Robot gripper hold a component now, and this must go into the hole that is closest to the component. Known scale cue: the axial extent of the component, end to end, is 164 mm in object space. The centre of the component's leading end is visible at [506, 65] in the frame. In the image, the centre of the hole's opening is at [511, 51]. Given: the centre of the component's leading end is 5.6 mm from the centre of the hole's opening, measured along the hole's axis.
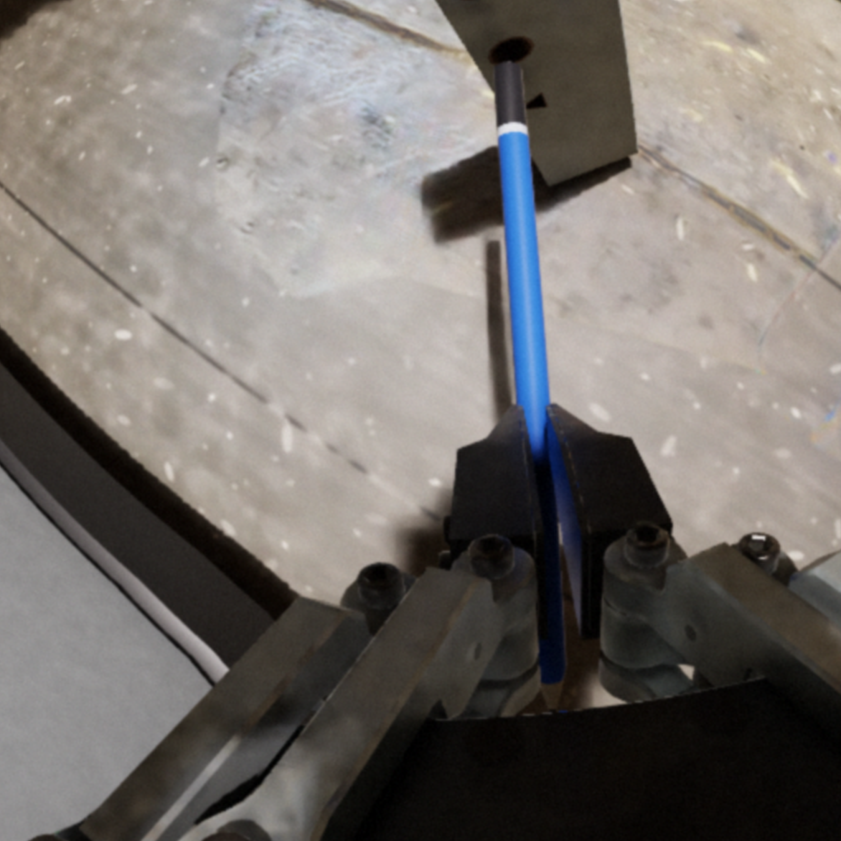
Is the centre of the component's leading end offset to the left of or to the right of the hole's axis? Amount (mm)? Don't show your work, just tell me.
3 mm left
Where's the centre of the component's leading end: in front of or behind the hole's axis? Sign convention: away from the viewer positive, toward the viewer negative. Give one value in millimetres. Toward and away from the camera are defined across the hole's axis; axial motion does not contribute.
-3
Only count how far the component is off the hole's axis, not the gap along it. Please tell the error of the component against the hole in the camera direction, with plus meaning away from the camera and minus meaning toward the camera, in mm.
-3 mm
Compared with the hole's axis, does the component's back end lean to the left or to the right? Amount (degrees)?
14° left
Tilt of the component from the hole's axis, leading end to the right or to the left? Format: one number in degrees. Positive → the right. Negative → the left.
14
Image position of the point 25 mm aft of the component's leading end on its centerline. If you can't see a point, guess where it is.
[513, 147]
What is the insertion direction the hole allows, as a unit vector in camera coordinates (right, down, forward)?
[-0.32, -0.94, 0.09]
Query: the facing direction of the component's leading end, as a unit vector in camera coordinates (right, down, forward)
[-0.07, -0.99, 0.09]
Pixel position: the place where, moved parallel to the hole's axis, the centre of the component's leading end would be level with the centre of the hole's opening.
[500, 50]
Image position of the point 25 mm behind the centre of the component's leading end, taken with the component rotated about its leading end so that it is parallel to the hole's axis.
[539, 142]
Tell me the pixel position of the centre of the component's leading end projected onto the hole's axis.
[517, 67]
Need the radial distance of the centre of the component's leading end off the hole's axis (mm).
4
